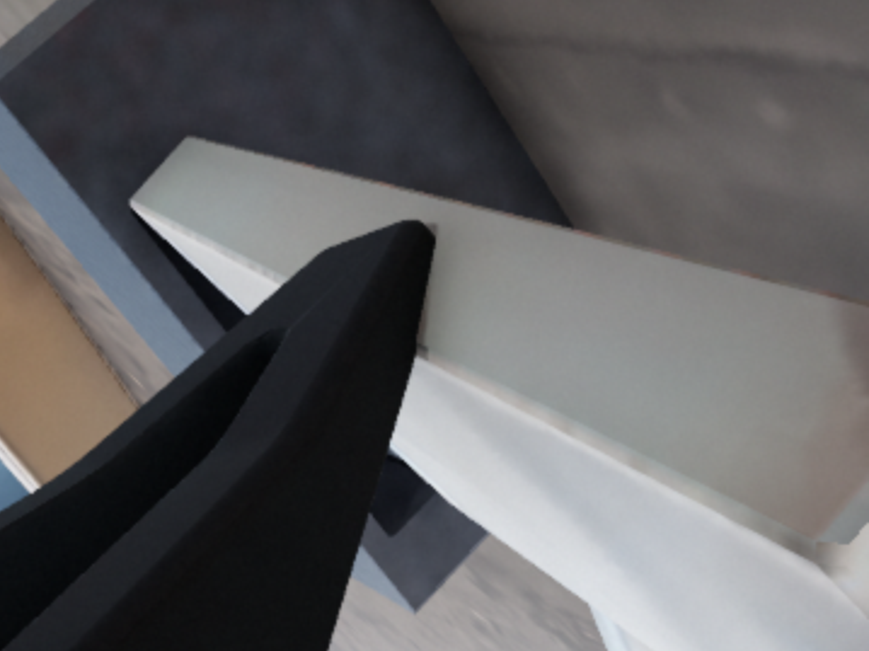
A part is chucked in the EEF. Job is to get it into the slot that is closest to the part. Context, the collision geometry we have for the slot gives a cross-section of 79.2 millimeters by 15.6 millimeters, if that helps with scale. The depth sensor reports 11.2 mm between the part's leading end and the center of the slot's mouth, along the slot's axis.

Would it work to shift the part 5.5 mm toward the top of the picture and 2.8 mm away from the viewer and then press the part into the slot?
Not yet. That move goes the wrong way. Tilt the part's rear end 6° toward the top of the picture and 7° away from the viewer, pivoting on its leading end. Roll it 8° clockwise, as seen from its rear end. Move the part 5.5 mm toward the bottom of the picture and 2.8 mm away from the viewer. Then push it straight in.
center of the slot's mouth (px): [299, 354]
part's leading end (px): [325, 327]
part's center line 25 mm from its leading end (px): [384, 359]
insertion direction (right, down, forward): [-0.42, -0.13, 0.90]
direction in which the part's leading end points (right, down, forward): [-0.29, -0.20, 0.94]
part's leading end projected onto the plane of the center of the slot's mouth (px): [294, 319]
